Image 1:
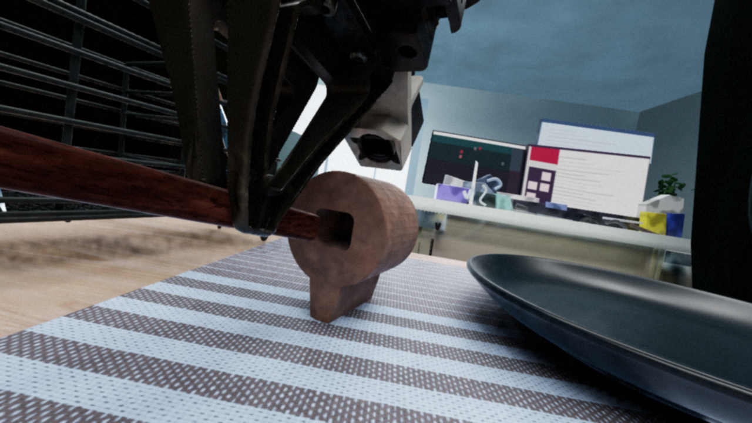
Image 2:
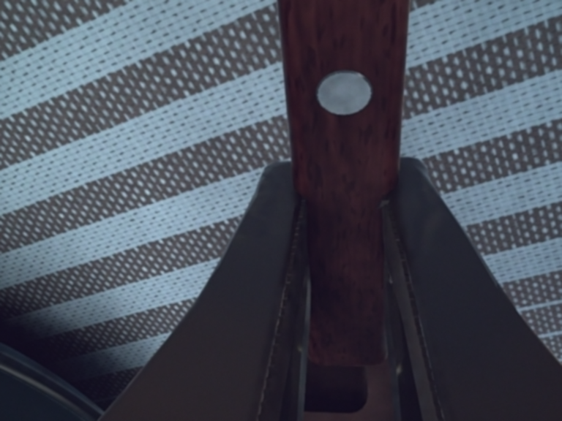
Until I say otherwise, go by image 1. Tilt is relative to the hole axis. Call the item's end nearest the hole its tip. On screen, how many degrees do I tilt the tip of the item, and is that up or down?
9°, up
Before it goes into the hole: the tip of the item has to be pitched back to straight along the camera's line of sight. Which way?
Toward the lens
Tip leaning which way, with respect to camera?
Away from the camera.
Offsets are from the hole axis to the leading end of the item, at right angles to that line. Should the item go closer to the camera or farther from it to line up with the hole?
Closer
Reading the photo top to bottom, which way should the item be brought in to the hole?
Toward the bottom
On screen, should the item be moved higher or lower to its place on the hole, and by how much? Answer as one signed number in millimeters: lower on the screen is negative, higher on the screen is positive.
-2 mm
